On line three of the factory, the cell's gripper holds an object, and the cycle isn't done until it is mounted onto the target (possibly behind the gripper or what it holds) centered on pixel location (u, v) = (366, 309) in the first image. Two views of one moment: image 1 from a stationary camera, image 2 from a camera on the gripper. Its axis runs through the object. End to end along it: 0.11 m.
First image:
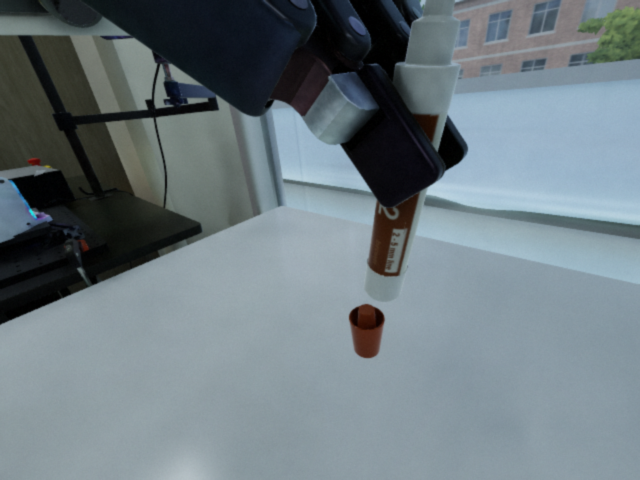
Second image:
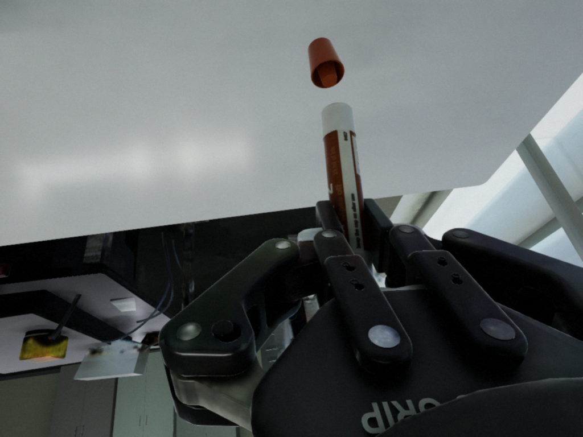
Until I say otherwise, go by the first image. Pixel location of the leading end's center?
[382, 288]
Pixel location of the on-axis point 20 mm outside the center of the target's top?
[366, 277]
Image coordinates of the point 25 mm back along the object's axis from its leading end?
[389, 248]
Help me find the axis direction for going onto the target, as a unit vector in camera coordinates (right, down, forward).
[0.08, 0.89, 0.45]
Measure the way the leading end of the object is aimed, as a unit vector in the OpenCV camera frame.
[0.01, 0.79, 0.61]
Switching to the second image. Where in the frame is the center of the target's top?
[329, 81]
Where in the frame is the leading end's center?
[336, 112]
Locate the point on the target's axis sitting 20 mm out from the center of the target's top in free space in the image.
[337, 106]
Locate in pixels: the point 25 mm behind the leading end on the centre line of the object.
[340, 152]
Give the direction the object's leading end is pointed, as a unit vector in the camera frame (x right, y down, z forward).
[-0.05, -0.94, 0.33]
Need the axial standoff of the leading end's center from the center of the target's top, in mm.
15.8 mm
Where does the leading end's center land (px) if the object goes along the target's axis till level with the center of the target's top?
[330, 92]
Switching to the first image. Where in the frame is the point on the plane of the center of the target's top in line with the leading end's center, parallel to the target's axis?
[381, 313]
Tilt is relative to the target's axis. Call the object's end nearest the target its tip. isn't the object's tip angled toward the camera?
no
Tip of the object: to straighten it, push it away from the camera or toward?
Toward
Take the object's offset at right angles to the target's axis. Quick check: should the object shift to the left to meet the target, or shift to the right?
It should shift to the left.
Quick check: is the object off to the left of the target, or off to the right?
It's off to the right.
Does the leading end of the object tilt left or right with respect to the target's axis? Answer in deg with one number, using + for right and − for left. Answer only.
-6
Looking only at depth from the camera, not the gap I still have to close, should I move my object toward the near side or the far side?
Toward the far side.
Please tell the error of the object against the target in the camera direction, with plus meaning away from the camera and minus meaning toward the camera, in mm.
-2.6 mm
